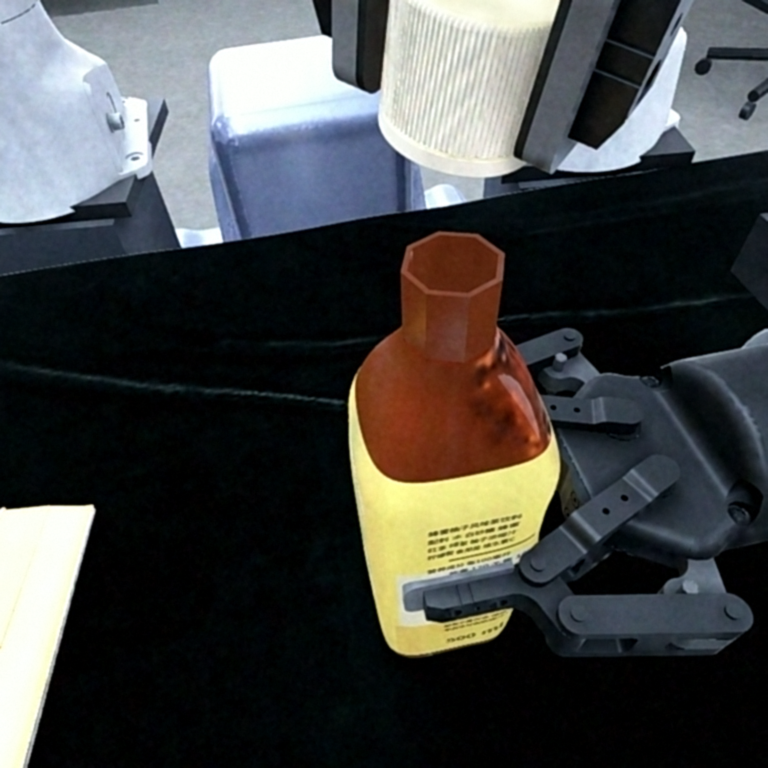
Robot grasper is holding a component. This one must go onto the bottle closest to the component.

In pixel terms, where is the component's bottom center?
[458, 130]
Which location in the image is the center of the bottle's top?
[453, 262]
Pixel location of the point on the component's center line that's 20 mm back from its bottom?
[482, 15]
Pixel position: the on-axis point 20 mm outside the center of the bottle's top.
[456, 182]
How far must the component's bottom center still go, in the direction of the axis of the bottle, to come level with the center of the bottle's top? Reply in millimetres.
31 mm
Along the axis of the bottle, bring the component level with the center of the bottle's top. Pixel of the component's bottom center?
[452, 262]
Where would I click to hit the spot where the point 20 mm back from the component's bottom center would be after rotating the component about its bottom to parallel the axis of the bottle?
[463, 10]
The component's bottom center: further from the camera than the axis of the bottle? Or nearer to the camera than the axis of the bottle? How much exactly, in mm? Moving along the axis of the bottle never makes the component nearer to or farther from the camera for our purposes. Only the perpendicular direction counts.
0 mm
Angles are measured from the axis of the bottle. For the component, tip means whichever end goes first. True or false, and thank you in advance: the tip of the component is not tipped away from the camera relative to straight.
False
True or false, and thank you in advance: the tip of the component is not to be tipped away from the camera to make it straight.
True
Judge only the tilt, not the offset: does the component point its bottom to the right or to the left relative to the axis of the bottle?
Left
